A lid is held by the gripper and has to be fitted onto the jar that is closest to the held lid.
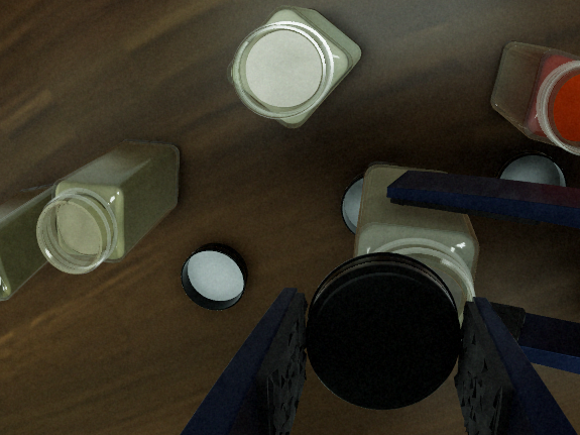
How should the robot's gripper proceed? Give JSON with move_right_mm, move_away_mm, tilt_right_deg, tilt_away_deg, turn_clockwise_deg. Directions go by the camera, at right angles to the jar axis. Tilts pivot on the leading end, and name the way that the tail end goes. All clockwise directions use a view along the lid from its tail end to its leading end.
{"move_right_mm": 9.4, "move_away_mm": 4.2, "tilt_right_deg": -1, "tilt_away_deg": 10, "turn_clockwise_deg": 0}
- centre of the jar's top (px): [415, 314]
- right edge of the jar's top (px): [475, 311]
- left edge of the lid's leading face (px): [308, 329]
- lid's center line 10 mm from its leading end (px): [383, 338]
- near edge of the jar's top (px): [413, 259]
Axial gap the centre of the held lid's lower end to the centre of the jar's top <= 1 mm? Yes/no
no
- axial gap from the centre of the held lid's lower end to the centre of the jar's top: 12.8 mm
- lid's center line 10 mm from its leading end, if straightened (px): [382, 345]
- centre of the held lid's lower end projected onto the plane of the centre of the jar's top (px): [383, 303]
